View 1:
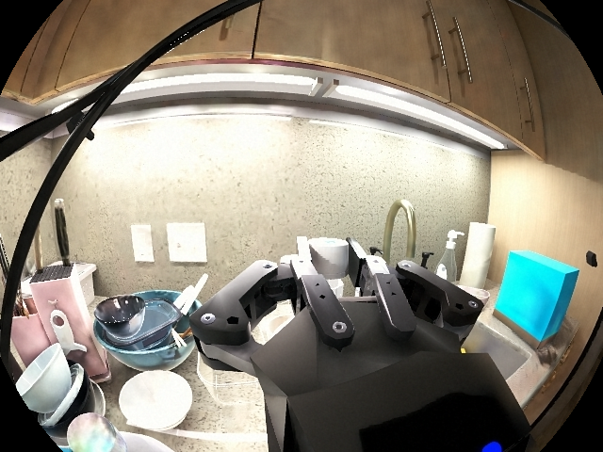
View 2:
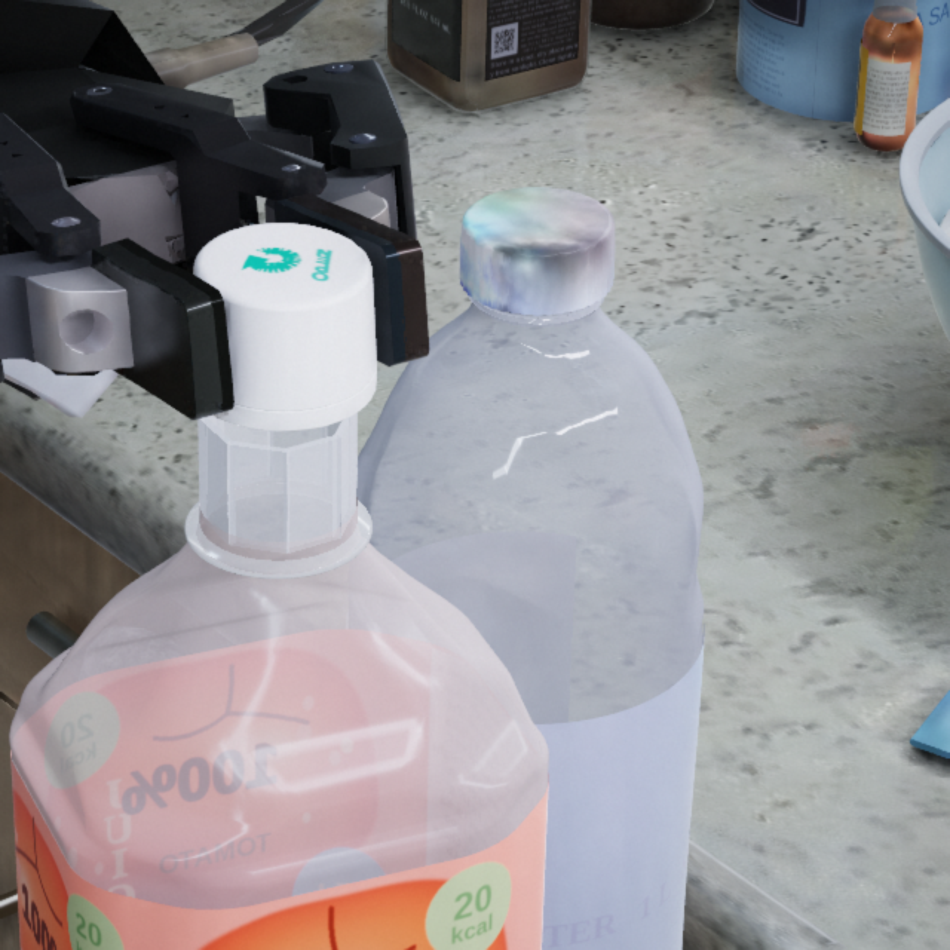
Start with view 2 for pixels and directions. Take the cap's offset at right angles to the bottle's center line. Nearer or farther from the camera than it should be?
nearer
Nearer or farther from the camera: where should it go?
farther
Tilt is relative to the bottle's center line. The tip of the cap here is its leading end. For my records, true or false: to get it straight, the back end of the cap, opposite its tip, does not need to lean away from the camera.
False
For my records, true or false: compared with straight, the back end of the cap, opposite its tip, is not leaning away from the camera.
True
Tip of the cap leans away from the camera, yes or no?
Yes
